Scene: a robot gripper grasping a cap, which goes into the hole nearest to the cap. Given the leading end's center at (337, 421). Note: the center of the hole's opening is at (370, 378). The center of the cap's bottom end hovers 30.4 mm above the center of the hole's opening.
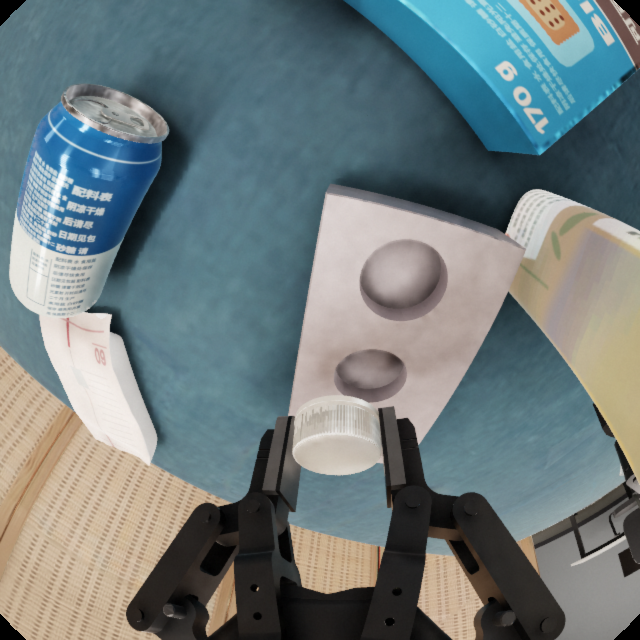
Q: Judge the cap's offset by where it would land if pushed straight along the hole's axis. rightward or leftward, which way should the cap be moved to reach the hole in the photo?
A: rightward

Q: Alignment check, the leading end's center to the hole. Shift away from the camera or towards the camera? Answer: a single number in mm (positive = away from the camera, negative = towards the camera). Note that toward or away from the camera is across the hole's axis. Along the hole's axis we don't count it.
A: +3

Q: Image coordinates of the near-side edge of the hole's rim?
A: (371, 349)

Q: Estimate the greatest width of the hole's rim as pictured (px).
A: 73 px

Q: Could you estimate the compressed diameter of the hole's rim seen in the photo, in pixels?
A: 53 px

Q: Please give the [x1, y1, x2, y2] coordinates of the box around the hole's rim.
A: [333, 349, 406, 402]

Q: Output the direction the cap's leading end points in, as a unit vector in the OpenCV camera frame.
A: [0.06, -0.58, 0.81]

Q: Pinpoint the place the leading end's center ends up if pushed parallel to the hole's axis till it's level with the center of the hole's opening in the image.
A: (340, 374)
